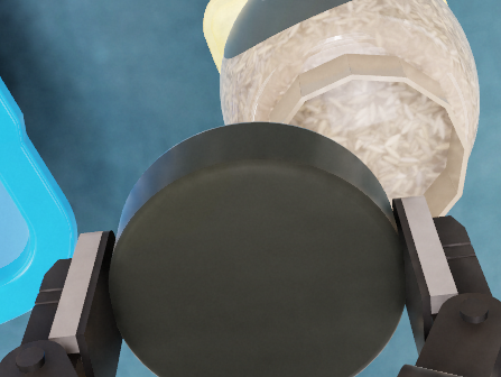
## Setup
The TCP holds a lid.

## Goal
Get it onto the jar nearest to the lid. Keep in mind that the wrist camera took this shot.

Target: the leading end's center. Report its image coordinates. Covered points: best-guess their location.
(257, 241)

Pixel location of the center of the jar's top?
(368, 167)

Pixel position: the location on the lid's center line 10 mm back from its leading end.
(258, 267)

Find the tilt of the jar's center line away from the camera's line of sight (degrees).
29.3

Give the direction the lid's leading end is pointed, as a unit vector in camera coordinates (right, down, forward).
[-0.03, -0.40, 0.91]

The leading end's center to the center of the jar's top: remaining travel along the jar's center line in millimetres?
44.2 mm

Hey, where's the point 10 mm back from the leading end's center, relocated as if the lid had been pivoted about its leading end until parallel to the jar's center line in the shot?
(258, 266)

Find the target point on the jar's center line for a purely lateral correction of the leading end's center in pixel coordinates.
(392, 258)

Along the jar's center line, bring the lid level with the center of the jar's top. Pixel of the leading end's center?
(255, 152)

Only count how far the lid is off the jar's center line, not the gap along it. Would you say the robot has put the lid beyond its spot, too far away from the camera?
No

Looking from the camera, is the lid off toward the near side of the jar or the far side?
Near side

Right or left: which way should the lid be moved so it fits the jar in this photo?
right

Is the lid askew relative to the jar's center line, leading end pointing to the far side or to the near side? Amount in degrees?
1.5 deg to the near side

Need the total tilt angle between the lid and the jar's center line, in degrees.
1.5
